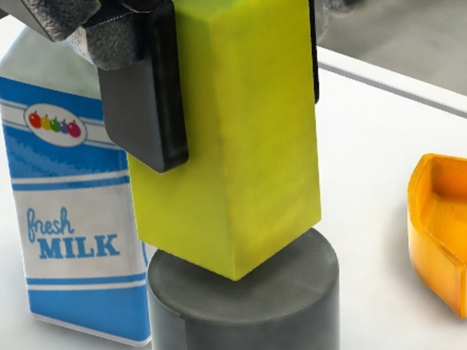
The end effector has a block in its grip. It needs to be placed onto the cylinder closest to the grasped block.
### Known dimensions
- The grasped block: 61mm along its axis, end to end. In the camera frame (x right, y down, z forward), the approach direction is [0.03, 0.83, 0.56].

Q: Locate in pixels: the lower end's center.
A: (230, 230)
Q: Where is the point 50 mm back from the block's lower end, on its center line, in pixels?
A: (210, 25)
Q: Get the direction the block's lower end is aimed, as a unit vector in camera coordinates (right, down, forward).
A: [0.06, 0.83, 0.55]
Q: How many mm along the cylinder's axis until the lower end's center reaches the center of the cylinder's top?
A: 8 mm
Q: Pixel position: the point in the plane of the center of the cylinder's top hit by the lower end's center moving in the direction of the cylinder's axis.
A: (232, 259)
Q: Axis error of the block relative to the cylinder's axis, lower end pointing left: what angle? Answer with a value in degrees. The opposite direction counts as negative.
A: -2
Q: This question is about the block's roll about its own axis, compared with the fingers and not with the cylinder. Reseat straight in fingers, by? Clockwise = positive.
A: +11°
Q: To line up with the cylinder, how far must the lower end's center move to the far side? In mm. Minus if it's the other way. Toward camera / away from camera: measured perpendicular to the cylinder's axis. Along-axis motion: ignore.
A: -3
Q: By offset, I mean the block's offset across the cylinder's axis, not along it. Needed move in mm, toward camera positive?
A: 3 mm
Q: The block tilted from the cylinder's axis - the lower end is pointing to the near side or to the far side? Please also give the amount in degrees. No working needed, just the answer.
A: Near side, 1 deg
